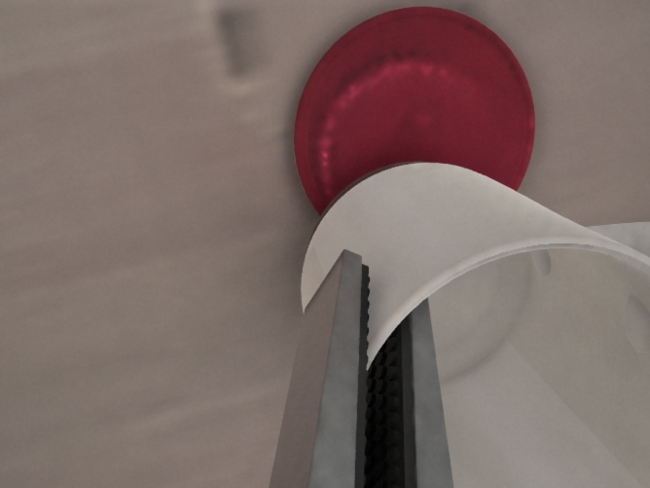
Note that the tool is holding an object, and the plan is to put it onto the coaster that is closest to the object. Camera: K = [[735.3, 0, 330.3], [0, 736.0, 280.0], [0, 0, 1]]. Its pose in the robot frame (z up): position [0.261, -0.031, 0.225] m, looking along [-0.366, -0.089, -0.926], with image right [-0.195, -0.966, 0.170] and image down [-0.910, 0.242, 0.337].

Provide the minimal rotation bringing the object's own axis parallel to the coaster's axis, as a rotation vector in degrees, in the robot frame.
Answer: [1, 0, 0]
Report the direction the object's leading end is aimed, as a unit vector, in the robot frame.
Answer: [-0.01, -0.01, -1.00]
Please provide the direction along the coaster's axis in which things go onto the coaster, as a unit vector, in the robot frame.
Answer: [0.00, 0.00, -1.00]
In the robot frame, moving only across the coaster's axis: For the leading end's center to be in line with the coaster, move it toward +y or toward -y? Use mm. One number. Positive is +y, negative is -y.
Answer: -13.5
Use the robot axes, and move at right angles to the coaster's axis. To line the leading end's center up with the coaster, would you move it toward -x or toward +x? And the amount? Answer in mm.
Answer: +x, 41.0 mm
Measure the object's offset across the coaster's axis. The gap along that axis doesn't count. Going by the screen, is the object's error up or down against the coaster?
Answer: The error is down on the screen.
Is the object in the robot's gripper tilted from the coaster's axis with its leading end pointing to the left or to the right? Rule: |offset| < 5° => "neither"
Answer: neither
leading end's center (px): (409, 266)
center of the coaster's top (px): (418, 139)
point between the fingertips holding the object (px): (363, 306)
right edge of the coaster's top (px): (536, 136)
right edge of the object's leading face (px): (509, 260)
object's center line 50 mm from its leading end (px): (453, 320)
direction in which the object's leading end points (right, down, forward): [-0.16, -0.33, 0.93]
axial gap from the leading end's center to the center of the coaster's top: 12.3 mm
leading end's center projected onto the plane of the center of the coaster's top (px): (400, 255)
